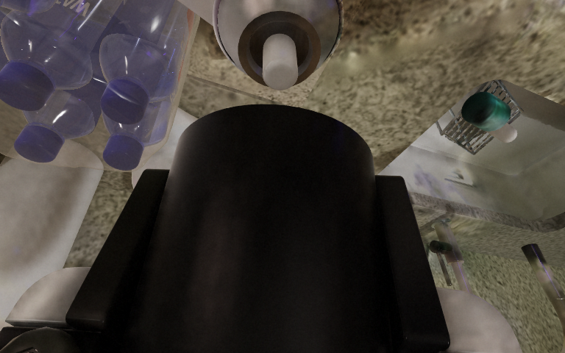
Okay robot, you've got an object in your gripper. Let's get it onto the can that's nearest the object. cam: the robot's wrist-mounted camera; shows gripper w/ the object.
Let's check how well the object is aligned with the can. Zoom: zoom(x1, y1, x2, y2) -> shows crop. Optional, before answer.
zoom(180, 0, 510, 330)
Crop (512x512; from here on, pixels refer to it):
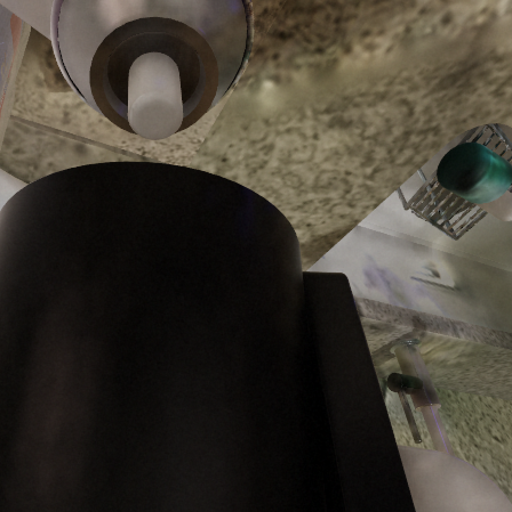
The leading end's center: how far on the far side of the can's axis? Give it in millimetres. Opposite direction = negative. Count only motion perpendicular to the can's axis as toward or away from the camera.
3
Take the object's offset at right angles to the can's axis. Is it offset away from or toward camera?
Away
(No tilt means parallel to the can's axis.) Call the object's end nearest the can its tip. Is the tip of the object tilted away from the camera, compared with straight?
No
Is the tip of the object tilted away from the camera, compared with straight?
No
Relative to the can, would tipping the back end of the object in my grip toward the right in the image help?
Yes
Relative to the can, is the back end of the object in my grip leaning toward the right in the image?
No
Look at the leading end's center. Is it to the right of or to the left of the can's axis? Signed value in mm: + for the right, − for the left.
-2
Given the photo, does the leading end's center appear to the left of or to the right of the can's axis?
Left
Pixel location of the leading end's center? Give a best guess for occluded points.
(146, 263)
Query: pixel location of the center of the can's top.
(155, 120)
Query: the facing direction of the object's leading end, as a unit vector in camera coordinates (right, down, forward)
[0.06, -0.87, 0.48]
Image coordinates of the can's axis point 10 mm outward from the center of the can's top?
(156, 150)
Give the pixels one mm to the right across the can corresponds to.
4.7
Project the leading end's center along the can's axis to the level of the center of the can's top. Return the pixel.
(145, 133)
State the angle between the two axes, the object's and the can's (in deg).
9°
